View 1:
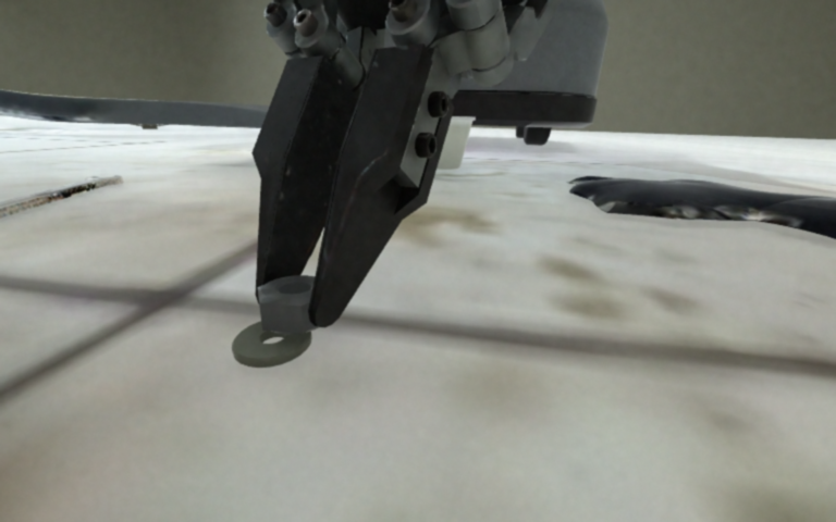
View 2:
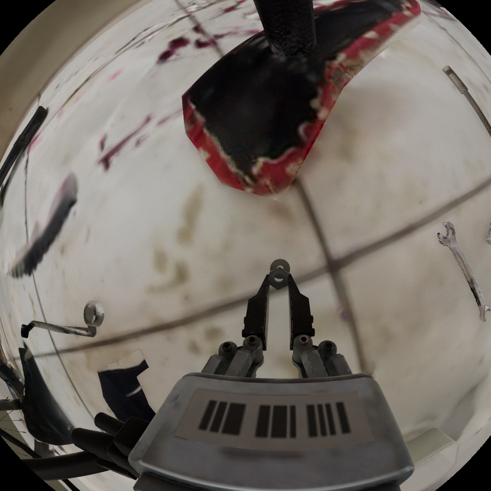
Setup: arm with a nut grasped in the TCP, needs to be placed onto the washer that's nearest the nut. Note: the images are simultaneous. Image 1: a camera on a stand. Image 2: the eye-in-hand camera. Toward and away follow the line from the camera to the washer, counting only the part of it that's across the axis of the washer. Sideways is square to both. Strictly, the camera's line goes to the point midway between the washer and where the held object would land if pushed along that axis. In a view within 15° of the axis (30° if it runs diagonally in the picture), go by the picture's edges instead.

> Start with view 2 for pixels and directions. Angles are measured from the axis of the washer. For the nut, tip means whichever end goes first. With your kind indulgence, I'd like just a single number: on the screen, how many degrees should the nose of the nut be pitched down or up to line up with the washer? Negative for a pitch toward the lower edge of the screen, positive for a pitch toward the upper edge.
-4°
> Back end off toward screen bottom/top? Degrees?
Toward screen bottom, 4°
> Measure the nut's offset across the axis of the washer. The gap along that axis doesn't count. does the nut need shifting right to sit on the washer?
yes
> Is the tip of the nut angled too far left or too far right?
Too far left
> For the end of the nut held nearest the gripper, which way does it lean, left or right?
right
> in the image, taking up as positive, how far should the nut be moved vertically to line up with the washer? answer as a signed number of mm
+6.3 mm
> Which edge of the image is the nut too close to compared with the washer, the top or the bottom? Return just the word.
bottom
